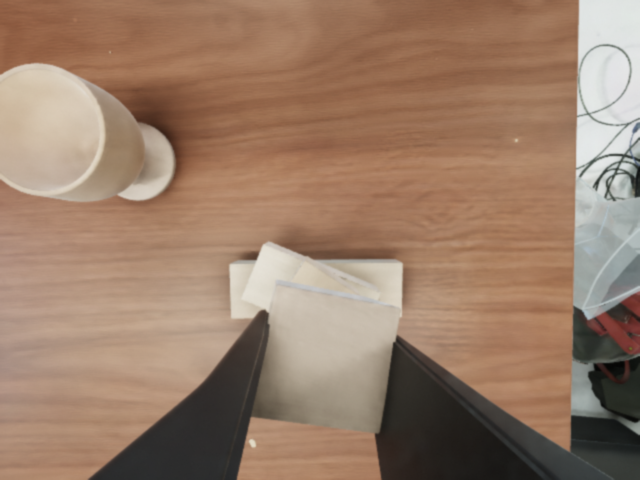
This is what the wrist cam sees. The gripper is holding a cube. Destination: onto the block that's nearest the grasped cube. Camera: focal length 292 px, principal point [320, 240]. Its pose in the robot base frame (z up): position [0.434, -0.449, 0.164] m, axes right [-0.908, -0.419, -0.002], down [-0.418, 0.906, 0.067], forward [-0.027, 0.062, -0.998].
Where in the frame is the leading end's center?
[312, 332]
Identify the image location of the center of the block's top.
[314, 307]
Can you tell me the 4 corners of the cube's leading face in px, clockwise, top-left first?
[275, 278], [365, 296], [348, 385], [255, 371]
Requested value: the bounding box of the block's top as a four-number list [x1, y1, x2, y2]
[266, 259, 362, 354]
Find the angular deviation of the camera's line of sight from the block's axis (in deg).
17°
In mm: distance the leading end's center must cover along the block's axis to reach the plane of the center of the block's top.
29 mm
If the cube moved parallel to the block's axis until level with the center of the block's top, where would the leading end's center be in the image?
[314, 306]
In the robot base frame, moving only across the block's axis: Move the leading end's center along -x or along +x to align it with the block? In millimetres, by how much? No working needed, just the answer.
0 mm
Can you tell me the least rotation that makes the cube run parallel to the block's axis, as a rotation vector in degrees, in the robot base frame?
[-12, 5, 0]
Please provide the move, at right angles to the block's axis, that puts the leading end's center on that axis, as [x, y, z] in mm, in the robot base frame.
[-0.3, 0.6, 0.0]
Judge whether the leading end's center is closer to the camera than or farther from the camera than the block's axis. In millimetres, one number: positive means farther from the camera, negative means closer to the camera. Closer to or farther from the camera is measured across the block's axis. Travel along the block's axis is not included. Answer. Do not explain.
-1
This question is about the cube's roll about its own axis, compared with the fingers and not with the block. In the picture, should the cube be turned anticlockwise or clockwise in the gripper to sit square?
anticlockwise
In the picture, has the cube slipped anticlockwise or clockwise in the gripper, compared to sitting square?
clockwise
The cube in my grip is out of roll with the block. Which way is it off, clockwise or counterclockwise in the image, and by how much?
Counterclockwise, by 21°.
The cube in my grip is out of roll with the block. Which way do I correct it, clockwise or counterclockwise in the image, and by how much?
Clockwise, by 21°.
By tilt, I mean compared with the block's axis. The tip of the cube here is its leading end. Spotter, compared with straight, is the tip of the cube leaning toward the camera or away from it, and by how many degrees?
Away from the camera, 9°
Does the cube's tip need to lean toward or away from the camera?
It needs to lean toward the camera.
